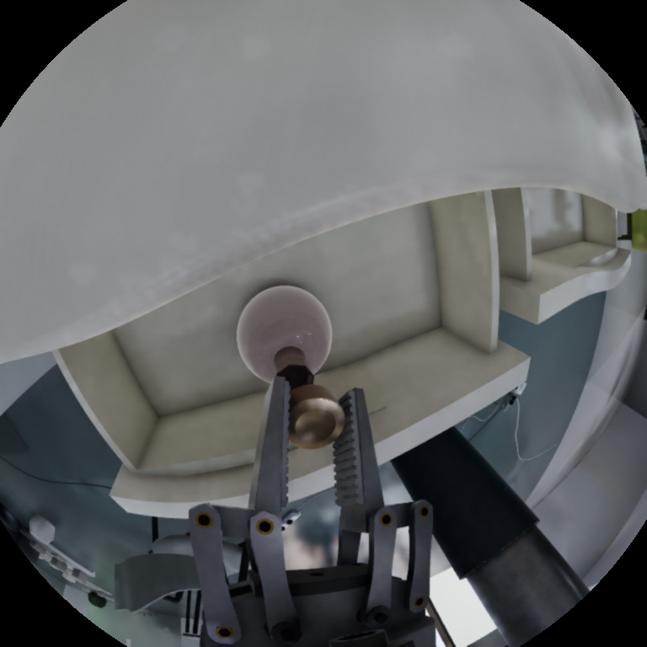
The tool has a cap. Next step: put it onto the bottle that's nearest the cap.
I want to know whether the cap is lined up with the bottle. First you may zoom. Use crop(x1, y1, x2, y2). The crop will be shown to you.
crop(250, 320, 350, 420)
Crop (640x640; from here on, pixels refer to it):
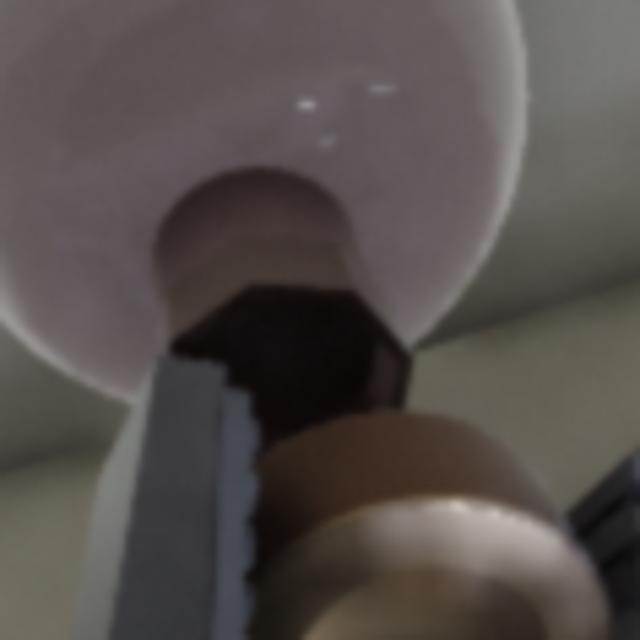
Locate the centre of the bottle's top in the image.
(286,393)
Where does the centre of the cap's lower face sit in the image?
(379,571)
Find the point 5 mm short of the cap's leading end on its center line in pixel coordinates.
(392,605)
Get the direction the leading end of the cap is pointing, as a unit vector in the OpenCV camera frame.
[-0.24, -0.23, 0.94]
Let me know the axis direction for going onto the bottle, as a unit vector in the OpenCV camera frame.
[-0.22, -0.32, 0.92]
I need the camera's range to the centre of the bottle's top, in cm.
15.3 cm
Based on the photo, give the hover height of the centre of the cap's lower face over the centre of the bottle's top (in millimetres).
27 mm
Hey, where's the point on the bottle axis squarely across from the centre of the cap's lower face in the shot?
(329,570)
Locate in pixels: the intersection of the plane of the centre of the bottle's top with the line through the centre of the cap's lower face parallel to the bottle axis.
(329,396)
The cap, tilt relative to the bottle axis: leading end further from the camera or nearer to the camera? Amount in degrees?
further, 5 deg
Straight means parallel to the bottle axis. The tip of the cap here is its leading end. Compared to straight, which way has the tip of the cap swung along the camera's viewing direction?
Away from the camera
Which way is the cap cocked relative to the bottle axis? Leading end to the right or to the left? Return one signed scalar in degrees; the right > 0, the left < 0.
-2
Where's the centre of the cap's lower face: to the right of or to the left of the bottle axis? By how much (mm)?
right, 4 mm
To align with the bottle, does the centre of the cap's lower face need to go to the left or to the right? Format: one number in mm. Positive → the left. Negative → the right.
4
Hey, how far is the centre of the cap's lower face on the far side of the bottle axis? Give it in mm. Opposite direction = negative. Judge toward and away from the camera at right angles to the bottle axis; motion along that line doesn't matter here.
1
